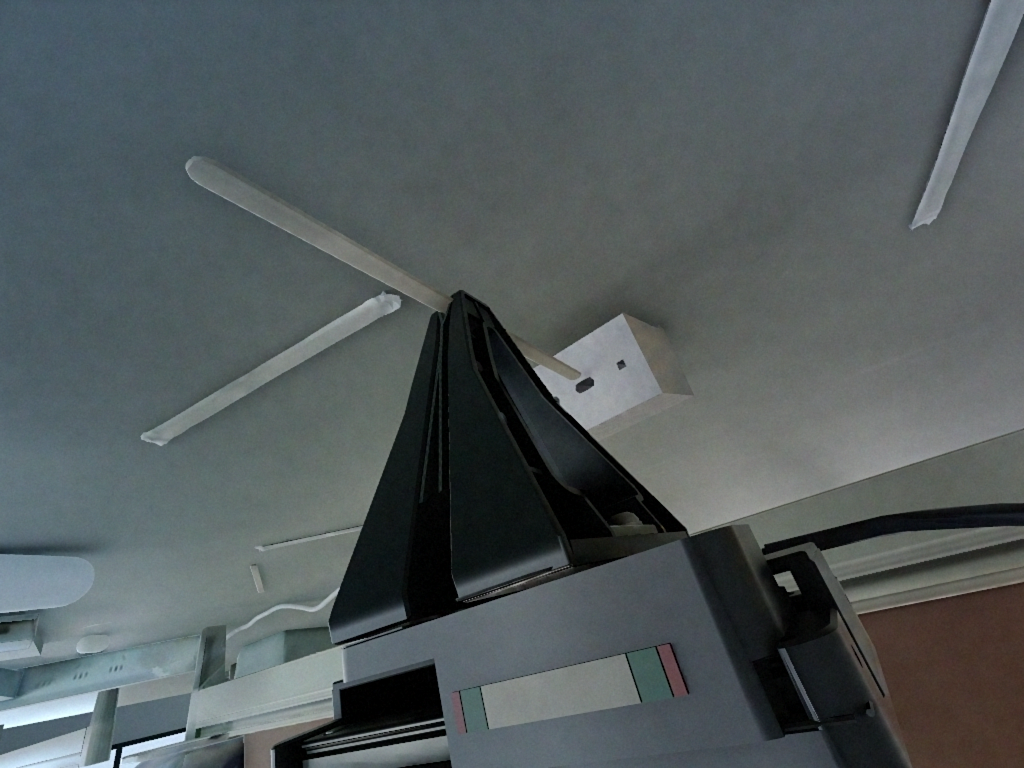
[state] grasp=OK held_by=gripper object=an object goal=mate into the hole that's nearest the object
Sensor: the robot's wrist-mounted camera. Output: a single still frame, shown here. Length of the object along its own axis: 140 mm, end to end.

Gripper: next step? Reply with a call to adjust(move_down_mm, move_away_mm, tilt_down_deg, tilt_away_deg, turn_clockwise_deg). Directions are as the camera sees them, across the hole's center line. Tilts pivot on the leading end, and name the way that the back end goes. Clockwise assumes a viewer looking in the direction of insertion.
adjust(2.8, -1.6, 11, -1, 0)

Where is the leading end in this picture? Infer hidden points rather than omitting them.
(577, 377)

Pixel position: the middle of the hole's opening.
(584, 385)

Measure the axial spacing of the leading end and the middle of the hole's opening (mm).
4

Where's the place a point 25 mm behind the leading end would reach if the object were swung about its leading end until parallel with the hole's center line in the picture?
(545, 373)

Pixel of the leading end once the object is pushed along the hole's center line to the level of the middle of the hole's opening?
(581, 378)

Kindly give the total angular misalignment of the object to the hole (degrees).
11
